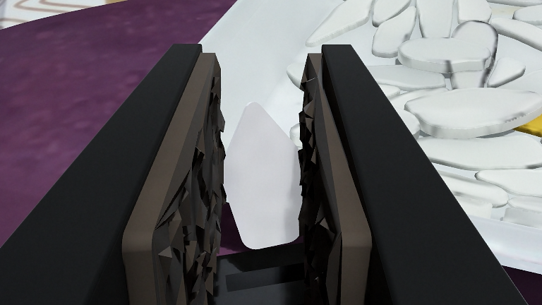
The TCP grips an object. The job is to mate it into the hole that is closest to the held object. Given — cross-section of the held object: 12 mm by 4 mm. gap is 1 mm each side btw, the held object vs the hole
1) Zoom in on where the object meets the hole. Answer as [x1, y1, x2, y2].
[130, 15, 420, 305]
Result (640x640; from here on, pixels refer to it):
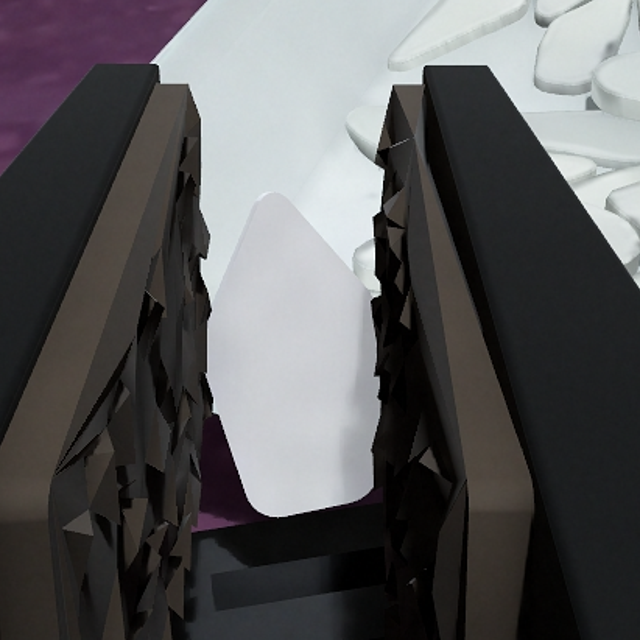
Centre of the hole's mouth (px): x=314, y=575
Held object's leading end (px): x=311, y=504
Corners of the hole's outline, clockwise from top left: x=210, y=574, x=406, y=542, x=424, y=577, x=214, y=611
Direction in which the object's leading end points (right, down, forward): [0.12, 0.99, 0.10]
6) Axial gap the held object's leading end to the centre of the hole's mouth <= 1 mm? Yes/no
No
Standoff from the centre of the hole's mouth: 5.0 mm
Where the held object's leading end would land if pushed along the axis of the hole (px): x=320, y=572
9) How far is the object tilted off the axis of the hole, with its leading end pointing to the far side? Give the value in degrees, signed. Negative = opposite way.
-6
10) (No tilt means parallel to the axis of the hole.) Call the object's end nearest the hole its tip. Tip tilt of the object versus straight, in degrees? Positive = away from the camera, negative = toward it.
-6°
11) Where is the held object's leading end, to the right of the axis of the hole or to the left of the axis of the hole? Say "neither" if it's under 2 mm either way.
neither
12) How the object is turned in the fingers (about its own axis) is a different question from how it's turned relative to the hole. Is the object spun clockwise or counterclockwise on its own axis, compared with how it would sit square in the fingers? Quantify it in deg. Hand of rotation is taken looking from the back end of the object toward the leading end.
Counterclockwise, 8°
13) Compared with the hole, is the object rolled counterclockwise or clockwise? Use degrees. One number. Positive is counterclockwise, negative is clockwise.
+1
